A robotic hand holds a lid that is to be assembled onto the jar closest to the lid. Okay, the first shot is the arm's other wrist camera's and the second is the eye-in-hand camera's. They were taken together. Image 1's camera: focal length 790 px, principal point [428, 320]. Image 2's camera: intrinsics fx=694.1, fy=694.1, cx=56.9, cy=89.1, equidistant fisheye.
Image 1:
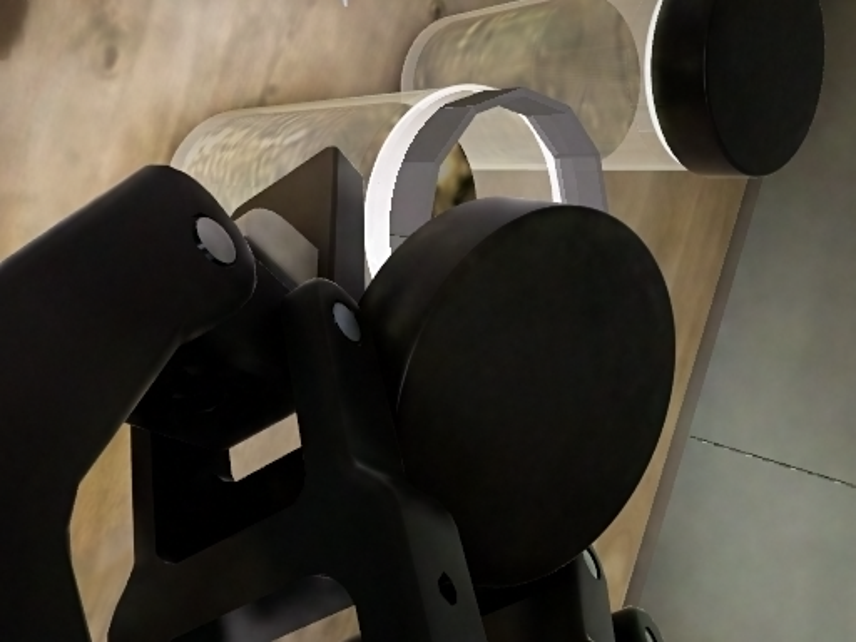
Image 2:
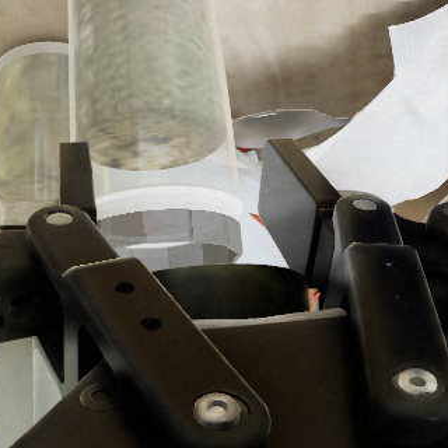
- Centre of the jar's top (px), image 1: [525, 225]
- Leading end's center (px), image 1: [487, 377]
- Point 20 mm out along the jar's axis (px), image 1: [621, 233]
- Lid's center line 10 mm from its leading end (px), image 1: [537, 396]
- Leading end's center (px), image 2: [193, 297]
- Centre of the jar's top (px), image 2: [159, 264]
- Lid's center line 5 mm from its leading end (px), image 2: [195, 319]
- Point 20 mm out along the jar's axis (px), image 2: [164, 337]
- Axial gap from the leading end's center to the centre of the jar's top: 15.4 mm
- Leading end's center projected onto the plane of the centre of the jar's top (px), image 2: [187, 231]
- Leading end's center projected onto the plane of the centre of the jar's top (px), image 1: [420, 356]
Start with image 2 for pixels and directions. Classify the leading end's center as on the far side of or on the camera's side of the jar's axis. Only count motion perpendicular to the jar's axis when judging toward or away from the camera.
Camera's side
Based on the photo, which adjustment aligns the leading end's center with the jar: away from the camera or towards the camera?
Away
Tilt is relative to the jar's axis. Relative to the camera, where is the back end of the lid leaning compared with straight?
Toward the camera
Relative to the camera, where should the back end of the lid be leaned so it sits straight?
Away from the camera
